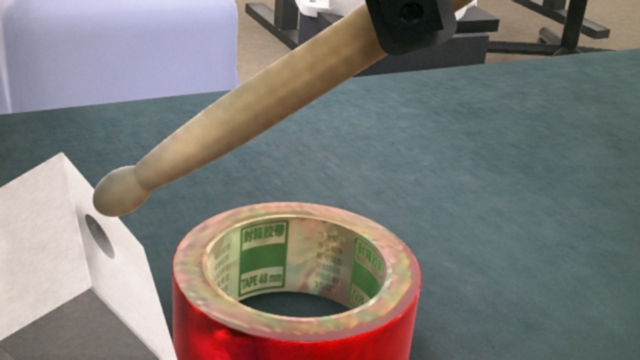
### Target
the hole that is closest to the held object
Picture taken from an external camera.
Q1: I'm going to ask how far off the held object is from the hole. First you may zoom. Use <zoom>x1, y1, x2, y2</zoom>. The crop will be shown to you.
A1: <zoom>30, 110, 280, 360</zoom>
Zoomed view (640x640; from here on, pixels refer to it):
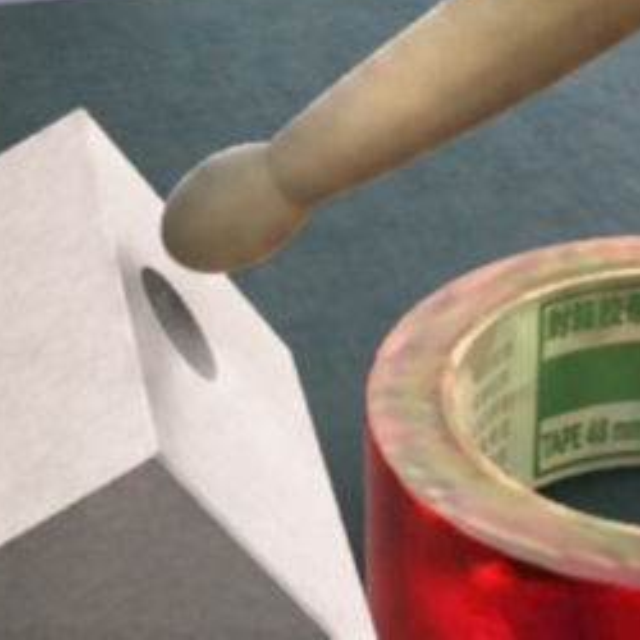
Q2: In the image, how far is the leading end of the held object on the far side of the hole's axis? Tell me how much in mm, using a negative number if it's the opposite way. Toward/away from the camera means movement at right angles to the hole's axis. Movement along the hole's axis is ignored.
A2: -4.5
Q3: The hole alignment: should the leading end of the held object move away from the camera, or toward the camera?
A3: away
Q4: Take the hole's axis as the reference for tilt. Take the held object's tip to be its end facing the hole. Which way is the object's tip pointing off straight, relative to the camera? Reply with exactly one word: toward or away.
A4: away
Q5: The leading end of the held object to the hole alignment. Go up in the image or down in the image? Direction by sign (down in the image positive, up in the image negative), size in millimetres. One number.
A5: 8.9
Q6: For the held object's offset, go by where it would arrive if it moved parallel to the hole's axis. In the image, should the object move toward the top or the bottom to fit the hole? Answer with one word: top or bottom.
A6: bottom
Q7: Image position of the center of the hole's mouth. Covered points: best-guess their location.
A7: (179, 323)
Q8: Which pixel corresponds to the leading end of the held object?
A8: (172, 249)
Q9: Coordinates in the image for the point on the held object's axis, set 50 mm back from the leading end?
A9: (466, 62)
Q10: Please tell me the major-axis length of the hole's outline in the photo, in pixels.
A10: 135 px
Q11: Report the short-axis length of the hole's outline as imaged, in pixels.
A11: 33 px
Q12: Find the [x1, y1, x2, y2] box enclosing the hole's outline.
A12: [141, 266, 217, 382]
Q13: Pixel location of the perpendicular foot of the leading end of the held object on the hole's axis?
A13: (214, 303)
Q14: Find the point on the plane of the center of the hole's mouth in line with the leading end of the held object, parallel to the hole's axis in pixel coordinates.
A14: (137, 270)
